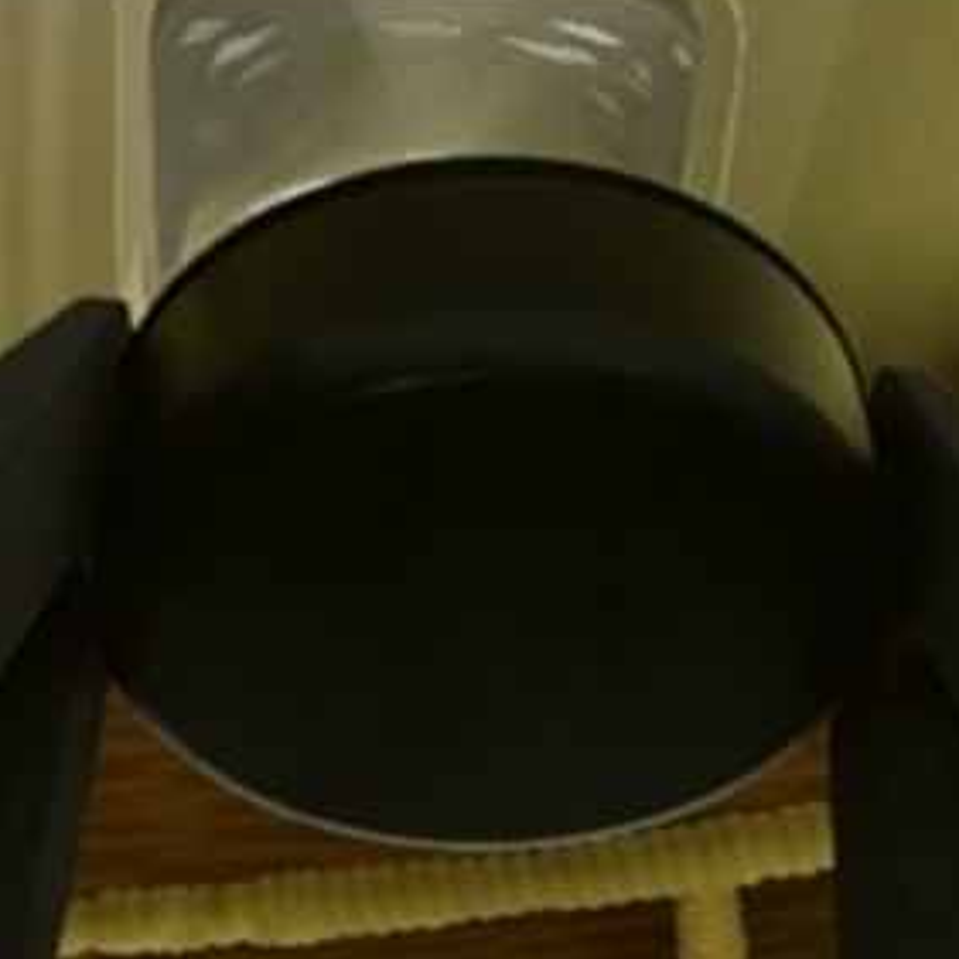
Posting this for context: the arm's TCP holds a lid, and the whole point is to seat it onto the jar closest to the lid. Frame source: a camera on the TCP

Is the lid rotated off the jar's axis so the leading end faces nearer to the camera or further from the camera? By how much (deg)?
4.6° nearer
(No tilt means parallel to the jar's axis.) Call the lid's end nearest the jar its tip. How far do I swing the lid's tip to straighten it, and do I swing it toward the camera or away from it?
4.6°, away from the camera
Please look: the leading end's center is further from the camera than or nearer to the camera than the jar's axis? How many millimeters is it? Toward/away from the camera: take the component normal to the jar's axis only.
0 mm
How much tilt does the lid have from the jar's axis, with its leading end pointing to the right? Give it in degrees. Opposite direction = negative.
1.3
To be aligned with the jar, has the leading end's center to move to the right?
No
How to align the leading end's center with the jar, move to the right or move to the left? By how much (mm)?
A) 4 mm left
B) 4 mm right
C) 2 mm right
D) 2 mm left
A
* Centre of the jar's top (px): (418, 422)
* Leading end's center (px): (487, 464)
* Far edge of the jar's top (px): (431, 639)
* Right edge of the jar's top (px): (732, 409)
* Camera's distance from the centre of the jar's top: 9.7 cm
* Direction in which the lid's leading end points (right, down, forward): [0.00, -0.66, 0.75]
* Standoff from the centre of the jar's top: 4 mm
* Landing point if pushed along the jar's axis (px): (484, 415)
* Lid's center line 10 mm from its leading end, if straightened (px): (495, 588)
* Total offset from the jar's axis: 4 mm
